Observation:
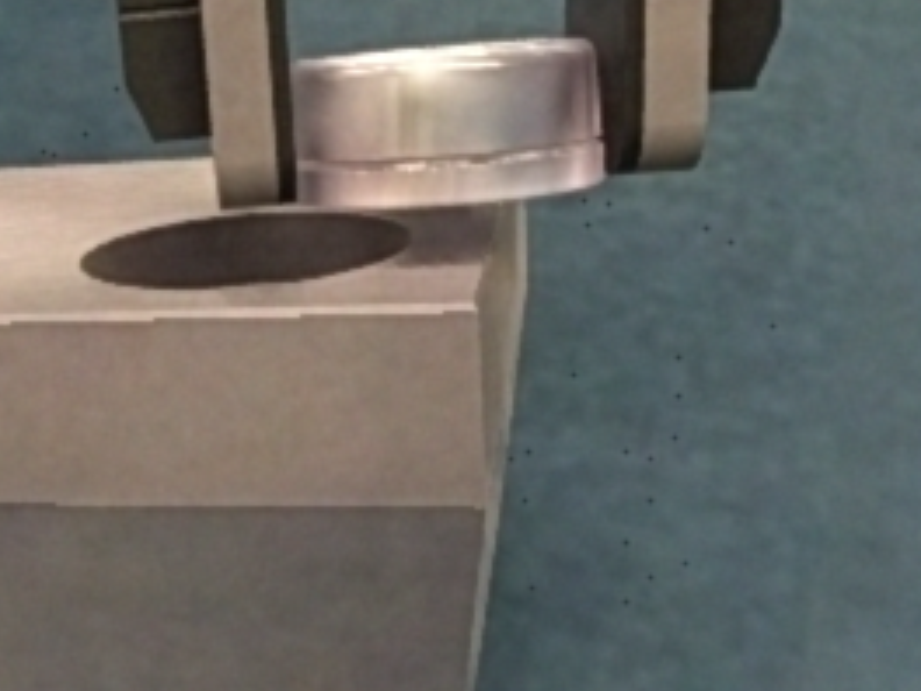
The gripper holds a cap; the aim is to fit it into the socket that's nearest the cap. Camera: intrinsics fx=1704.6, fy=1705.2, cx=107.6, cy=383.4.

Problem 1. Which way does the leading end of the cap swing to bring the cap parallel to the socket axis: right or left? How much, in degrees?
0°
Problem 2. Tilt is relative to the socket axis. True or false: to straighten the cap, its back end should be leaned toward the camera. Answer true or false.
true
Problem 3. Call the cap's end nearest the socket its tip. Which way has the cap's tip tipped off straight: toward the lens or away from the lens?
Toward the lens, by 6°.
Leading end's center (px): [441, 189]
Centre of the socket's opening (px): [244, 247]
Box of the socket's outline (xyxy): [79, 211, 412, 290]
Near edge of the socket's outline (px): [236, 288]
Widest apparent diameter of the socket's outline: 334 px
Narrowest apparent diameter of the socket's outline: 74 px
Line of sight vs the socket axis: 77°
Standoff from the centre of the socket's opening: 4.2 mm
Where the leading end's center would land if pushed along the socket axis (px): [443, 236]
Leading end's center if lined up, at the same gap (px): [240, 202]
